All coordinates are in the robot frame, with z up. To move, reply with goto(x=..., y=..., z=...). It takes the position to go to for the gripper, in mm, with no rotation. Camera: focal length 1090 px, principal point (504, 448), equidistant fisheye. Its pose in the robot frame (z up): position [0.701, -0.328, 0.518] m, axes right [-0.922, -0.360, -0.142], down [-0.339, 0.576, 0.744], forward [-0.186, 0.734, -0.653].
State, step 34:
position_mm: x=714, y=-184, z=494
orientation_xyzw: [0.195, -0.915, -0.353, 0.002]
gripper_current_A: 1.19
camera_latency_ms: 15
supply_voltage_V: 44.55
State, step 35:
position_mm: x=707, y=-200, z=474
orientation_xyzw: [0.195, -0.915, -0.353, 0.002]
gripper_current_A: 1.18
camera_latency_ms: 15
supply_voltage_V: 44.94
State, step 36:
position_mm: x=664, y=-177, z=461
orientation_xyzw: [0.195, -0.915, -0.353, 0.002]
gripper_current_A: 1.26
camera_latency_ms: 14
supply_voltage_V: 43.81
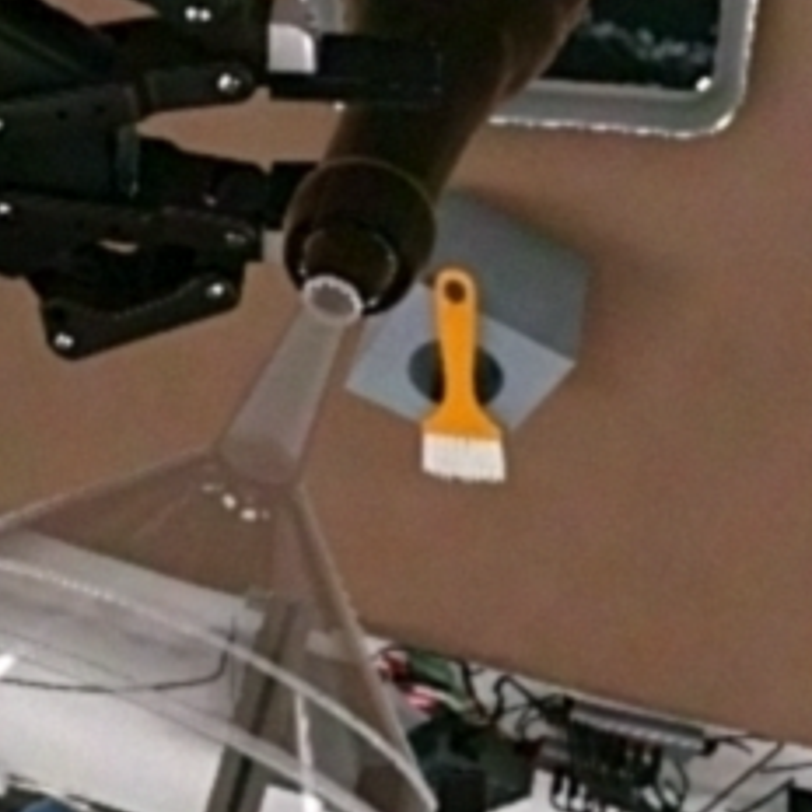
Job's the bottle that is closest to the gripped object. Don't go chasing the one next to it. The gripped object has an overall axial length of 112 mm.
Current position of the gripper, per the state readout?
x=664, y=-177, z=461
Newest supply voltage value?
43.81 V
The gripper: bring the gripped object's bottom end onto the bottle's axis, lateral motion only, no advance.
goto(x=664, y=-175, z=461)
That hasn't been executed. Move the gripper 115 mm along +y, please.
goto(x=664, y=-62, z=461)
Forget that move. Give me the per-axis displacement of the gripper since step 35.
x=-43, y=23, z=-13
